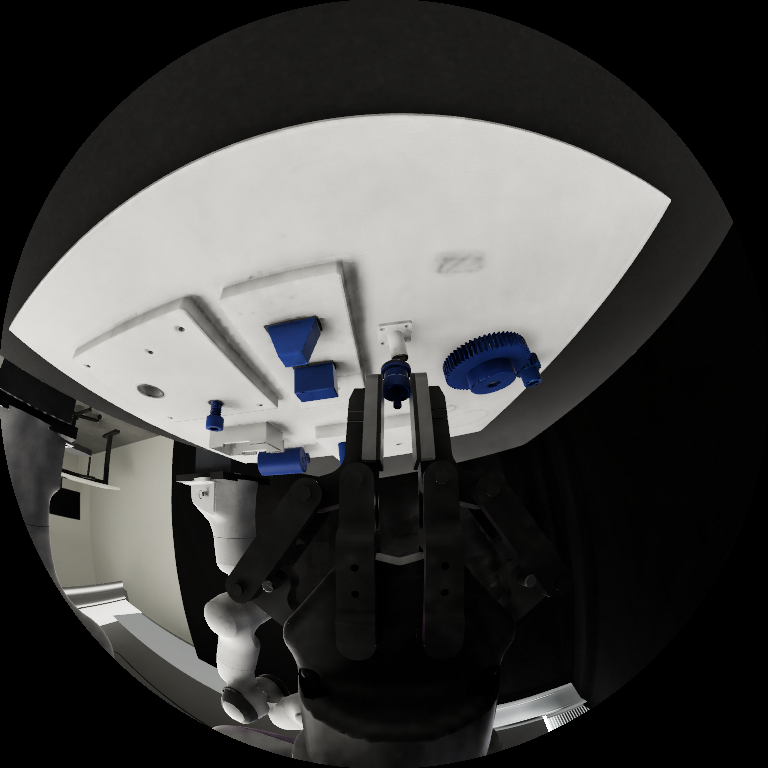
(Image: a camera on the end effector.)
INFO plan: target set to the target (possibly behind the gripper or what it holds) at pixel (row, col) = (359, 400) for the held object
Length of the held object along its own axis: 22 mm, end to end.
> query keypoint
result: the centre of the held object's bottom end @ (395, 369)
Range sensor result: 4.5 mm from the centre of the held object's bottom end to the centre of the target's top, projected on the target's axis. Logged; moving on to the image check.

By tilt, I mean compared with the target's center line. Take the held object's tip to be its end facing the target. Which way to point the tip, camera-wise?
Toward the camera.

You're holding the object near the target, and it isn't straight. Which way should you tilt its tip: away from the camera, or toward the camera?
toward

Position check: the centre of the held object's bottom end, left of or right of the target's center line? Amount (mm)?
Left, 3.0 mm

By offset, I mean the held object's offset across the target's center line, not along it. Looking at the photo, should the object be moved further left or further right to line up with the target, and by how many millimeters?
Further right, 3.0 mm

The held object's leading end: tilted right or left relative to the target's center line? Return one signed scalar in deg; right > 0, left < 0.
6

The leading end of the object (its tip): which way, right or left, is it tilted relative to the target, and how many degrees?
Right, 6°
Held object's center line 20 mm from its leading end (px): (397, 403)
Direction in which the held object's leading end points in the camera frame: [-0.01, -0.78, 0.62]
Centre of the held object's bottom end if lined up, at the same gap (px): (401, 367)
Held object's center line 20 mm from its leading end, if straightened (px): (403, 407)
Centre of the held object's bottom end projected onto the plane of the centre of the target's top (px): (394, 361)
